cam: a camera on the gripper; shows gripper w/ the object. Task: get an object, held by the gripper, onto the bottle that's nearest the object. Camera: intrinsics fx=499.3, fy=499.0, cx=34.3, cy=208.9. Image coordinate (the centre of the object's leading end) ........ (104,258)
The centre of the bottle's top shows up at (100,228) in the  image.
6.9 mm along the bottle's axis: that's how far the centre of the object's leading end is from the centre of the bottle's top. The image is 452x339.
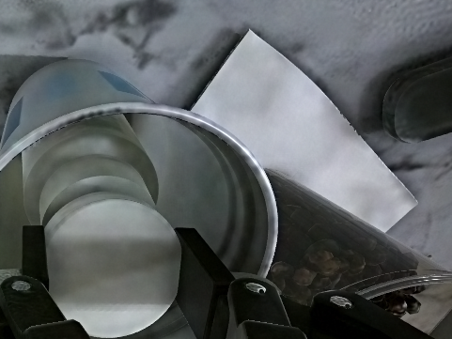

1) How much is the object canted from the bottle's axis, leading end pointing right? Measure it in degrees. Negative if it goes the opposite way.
-6
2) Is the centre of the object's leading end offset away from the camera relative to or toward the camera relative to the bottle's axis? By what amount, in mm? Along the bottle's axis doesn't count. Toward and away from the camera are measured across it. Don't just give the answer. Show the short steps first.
Leading end at (104,258), bottle at (100,228)
Gap along the axis ≈ 6.9 mm
Pushed straight on, it lands at (101,247)
Its miss has a component of 18.1 px away from the camera
Scale that way ≈ 2.38 px/mm
Offset = 18.1 / 2.38 = 7.6 mm
Final answer: away, 7.6 mm
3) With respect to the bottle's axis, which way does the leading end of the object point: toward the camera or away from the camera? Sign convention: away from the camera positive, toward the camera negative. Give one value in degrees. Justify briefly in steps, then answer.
If it were straight, the object would be seen about 36° from end-on
It's seen about 21° from end-on
Its rear end leans 36 - 21 = 15° toward the camera, so its leading end points away from the camera
Final answer: 15
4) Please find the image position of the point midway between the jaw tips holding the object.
(104,250)
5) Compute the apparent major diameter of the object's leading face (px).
138 px
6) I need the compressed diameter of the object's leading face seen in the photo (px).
129 px
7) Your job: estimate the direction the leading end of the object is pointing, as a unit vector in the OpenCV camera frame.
[-0.05, -0.21, 0.98]
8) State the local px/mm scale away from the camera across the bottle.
2.4
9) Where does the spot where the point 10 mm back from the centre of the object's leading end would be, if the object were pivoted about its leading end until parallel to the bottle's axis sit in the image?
(109,276)
